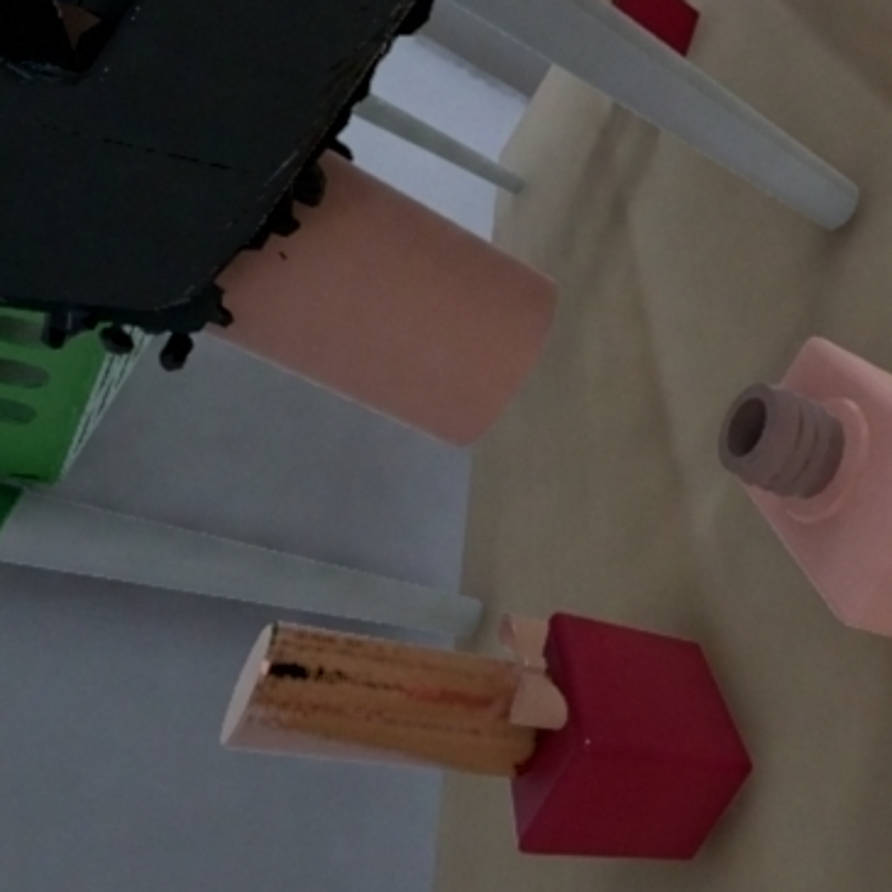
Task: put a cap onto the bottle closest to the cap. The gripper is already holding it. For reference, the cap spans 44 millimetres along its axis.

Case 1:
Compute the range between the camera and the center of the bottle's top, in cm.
8.3 cm

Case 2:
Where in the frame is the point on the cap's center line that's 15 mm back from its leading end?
(333, 273)

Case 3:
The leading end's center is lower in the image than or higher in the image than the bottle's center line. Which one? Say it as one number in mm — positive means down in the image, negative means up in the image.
2.9

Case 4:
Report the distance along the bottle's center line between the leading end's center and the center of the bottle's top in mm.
25.9 mm

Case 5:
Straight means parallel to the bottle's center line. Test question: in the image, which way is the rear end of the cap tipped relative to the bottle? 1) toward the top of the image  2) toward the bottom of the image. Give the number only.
1

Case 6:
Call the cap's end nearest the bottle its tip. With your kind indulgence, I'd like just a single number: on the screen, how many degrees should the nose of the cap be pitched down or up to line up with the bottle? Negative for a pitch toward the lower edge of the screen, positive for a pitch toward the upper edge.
+5.9°

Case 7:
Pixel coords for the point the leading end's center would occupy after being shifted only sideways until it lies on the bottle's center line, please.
(518, 331)

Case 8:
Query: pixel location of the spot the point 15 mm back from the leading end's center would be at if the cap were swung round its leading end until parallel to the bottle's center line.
(323, 290)

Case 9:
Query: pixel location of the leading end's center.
(501, 359)

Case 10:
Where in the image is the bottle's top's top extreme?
(764, 382)

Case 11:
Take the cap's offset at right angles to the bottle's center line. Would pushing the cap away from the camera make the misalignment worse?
Yes

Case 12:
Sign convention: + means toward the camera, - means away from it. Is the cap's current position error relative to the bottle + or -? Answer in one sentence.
The error is -.

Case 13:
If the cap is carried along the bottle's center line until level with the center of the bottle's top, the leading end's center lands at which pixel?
(729, 449)

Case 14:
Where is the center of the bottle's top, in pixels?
(746, 427)
